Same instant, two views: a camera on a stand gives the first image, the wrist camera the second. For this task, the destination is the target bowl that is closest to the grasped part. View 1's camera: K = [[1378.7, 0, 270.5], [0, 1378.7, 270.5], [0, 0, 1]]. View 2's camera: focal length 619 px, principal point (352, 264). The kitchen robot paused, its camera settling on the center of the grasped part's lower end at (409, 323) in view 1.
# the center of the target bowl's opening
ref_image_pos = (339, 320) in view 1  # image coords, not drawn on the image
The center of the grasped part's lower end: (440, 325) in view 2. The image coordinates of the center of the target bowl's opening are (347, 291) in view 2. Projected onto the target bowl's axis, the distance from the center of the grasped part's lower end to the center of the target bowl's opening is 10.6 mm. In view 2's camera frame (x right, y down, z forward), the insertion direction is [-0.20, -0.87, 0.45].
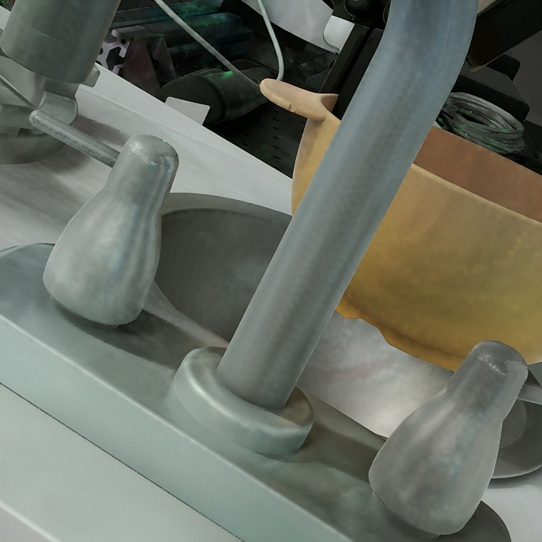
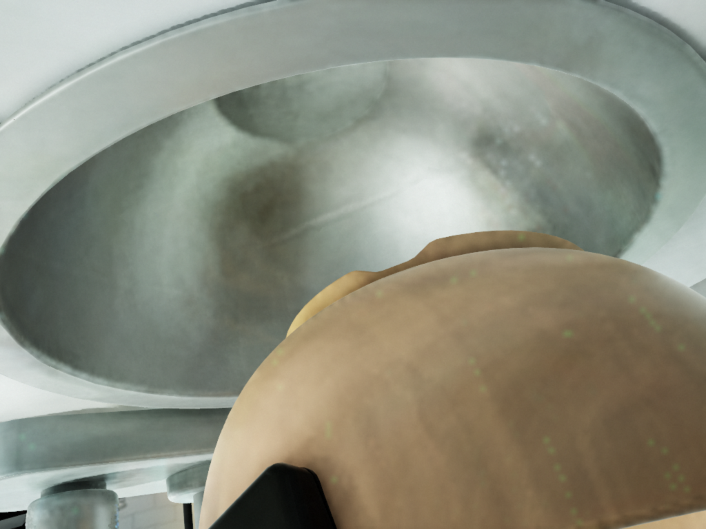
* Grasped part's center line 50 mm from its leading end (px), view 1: (474, 190)
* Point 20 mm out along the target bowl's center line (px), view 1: (365, 271)
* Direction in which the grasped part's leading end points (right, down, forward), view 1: [-0.40, 0.88, 0.26]
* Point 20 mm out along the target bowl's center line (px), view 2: (365, 372)
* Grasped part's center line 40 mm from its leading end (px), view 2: (493, 497)
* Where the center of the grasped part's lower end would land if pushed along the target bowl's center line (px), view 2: (429, 286)
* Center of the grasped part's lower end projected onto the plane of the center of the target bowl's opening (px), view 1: (395, 348)

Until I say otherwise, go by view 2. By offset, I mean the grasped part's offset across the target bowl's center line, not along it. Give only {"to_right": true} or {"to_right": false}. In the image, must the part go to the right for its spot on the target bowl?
{"to_right": false}

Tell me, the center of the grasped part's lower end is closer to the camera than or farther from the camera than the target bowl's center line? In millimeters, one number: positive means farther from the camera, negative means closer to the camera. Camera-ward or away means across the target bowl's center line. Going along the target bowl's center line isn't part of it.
+8.9

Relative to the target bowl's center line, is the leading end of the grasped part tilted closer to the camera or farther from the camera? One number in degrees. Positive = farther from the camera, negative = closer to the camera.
+6.8

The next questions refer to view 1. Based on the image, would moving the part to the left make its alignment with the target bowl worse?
No

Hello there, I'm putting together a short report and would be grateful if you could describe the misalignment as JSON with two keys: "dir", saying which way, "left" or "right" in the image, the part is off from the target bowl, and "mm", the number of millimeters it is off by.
{"dir": "right", "mm": 21.2}
